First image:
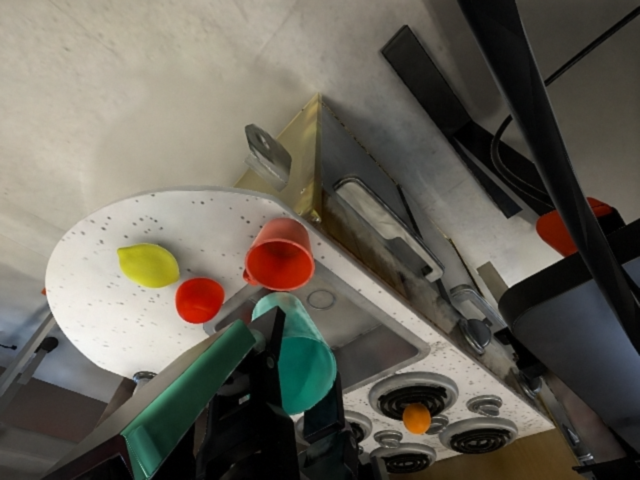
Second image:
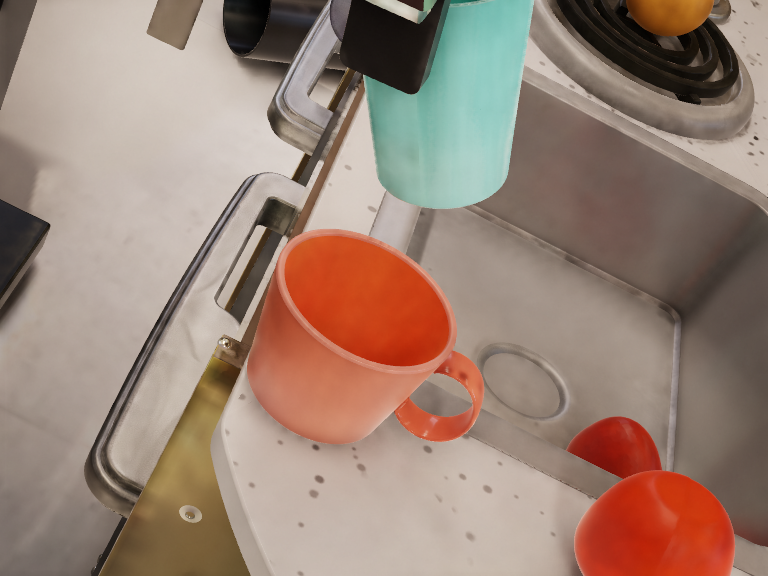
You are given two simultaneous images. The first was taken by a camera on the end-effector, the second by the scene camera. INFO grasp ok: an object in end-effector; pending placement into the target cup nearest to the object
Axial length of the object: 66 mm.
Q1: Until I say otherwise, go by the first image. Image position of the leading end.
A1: [278, 314]
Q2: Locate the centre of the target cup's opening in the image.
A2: [279, 267]
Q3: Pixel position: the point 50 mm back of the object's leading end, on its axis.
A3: [288, 357]
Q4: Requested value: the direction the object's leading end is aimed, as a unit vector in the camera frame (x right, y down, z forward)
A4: [-0.24, -0.25, 0.94]
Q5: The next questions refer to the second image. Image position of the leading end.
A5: [442, 171]
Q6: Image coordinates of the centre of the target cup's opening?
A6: [369, 296]
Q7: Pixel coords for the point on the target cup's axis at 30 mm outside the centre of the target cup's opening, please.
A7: [413, 224]
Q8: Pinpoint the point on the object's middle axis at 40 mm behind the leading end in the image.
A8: [442, 47]
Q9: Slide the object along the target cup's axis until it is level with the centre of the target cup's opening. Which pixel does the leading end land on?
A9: [373, 285]
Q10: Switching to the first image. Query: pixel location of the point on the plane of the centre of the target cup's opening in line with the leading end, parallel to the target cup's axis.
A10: [284, 270]
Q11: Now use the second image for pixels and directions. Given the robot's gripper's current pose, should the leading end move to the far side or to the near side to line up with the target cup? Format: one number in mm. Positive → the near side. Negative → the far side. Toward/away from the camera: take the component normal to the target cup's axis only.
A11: +5.7
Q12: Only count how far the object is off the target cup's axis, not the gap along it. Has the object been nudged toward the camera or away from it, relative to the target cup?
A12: Away from it
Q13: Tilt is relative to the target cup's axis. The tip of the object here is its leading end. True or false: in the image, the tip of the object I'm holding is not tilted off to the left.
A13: True
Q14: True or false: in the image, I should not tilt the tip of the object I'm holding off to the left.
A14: False
